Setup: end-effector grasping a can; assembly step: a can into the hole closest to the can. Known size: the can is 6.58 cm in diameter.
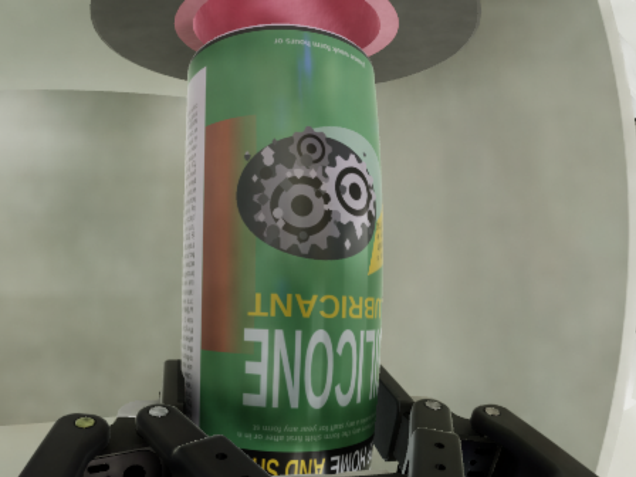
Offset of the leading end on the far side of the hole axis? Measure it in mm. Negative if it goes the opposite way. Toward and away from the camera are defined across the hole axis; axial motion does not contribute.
-1

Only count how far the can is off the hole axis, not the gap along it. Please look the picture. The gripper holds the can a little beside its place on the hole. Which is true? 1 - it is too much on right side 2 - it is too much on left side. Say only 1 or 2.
2

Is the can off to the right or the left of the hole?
It's off to the left.

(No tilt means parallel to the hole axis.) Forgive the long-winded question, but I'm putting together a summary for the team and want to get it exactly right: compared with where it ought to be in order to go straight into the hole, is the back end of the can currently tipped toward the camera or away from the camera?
Toward

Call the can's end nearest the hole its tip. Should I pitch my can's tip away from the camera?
No.
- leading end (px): (280, 69)
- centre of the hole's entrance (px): (286, 28)
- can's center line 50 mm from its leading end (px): (283, 200)
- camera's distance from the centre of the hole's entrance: 18.4 cm
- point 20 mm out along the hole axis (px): (289, 75)
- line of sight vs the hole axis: 61.6°
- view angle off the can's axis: 61.0°
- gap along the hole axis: 18 mm
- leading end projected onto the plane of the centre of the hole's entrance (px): (279, 27)
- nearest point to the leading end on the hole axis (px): (288, 69)
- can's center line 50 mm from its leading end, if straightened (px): (283, 202)
